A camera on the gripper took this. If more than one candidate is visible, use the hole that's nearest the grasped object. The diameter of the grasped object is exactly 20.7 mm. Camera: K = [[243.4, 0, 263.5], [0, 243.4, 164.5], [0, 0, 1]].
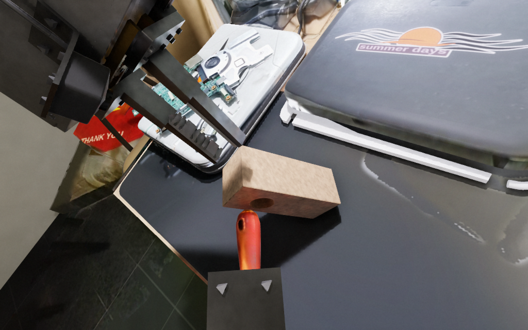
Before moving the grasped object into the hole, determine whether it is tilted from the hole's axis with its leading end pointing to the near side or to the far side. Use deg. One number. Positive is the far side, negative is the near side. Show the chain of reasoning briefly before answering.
If it were straight, the grasped object would be seen about 68° from end-on
It's seen about 74° from end-on
Its rear end leans 74 - 68 = 6° to the far side, so its leading end points to the near side
Answer: -6
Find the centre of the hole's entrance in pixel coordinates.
[261, 203]
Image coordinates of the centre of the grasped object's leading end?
[247, 210]
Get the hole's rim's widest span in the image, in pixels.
25 px
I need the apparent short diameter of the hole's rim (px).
10 px
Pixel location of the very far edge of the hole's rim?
[262, 208]
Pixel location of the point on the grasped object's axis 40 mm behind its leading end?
[249, 259]
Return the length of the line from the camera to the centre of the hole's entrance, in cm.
21.7 cm
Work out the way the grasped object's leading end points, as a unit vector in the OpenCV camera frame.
[-0.08, -0.89, 0.44]
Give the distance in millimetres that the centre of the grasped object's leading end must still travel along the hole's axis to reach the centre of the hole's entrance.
5.0 mm
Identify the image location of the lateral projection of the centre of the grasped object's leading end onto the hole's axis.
[262, 208]
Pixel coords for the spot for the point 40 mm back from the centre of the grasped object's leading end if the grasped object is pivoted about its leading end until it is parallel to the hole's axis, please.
[250, 258]
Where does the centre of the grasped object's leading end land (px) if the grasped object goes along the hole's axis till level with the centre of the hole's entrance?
[247, 205]
